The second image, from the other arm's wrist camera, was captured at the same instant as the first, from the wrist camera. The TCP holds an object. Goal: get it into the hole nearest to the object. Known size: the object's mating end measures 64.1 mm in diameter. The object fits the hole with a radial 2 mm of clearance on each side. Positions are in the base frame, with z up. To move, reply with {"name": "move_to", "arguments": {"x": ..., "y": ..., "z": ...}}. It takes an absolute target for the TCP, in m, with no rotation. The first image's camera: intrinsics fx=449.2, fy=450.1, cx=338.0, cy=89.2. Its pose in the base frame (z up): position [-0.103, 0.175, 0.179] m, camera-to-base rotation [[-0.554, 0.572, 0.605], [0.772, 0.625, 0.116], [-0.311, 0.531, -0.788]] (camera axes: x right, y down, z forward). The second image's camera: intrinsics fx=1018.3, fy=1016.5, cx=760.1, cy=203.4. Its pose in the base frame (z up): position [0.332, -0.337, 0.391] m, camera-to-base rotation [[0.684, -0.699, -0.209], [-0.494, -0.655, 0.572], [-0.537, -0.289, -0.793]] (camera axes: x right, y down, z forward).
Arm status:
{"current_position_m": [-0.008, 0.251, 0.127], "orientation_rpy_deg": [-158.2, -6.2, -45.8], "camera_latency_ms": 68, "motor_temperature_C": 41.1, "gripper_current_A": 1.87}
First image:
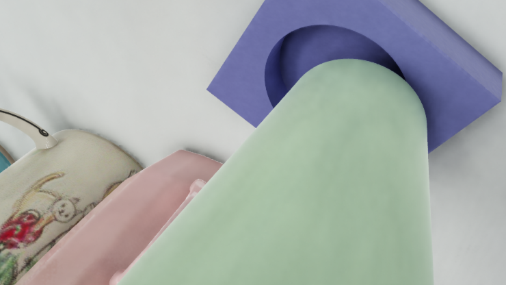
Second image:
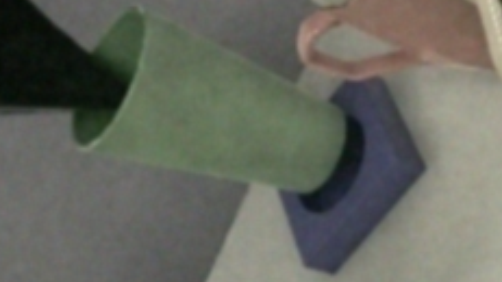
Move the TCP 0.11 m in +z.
{"name": "move_to", "arguments": {"x": -0.008, "y": 0.251, "z": 0.237}}
